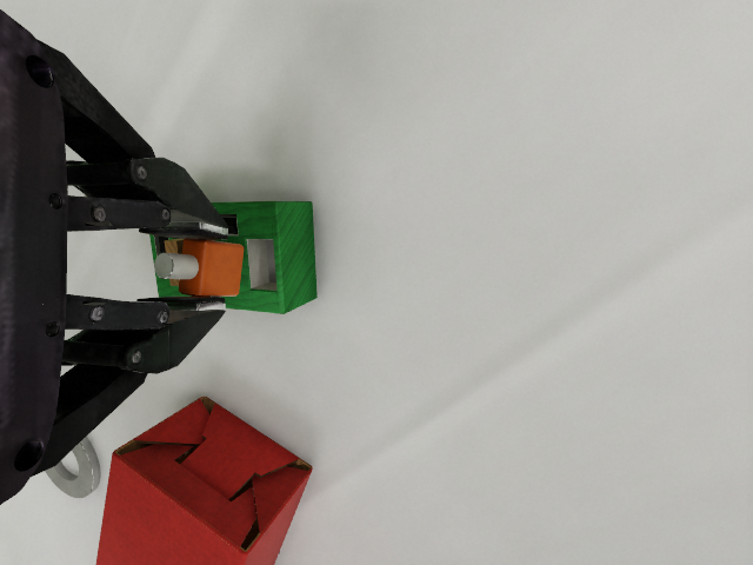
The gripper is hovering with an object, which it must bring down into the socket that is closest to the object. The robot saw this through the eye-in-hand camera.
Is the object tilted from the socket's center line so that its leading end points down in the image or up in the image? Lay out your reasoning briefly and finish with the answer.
Leading end at [232, 269]
30 mm back along its center line: [177, 266]
If it were straight, that would be at [178, 281]
The difference has a component of 15.4 px up in the image
At about 2.58 px/mm, that's 15.4 / 2.58 = 6.0 mm
Its rear end leans asin(6.0 / 30) = 12° that way, so its leading end points down in the image
Answer: Down

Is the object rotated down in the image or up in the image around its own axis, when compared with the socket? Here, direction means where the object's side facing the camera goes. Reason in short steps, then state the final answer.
Across its leading end, its midline runs from [229, 293] to [235, 244]
Matched to the socket, that would run from [231, 293] to [233, 244]
So it's rolled about 5° down in the image
Answer: Down

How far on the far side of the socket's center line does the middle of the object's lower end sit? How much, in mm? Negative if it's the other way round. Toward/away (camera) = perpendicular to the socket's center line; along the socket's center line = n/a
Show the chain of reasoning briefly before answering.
Leading end at [232, 269], socket at [260, 264]
Gap along the axis ≈ 15.8 mm
Pushed straight in, it lands at [254, 263]
Its miss has a component of 5.7 px away from the camera
Scale that way ≈ 1.59 px/mm
Offset = 5.7 / 1.59 = 3.6 mm
Answer: 3.6

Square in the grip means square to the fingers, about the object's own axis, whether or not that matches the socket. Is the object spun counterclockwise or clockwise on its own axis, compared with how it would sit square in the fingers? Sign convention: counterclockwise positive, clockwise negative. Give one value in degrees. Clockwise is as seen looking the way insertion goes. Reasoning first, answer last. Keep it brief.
Across its leading end, its midline runs from [229, 293] to [235, 244]
Square in the fingers, that would run from [231, 293] to [233, 244]
So it's rolled about 6° clockwise
Answer: -6

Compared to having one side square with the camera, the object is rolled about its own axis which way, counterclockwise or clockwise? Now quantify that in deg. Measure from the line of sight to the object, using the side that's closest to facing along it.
Clockwise, 5°
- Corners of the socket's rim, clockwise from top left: [245, 238], [272, 238], [276, 291], [249, 289]
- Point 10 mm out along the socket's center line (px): [247, 268]
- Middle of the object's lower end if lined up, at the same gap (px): [239, 270]
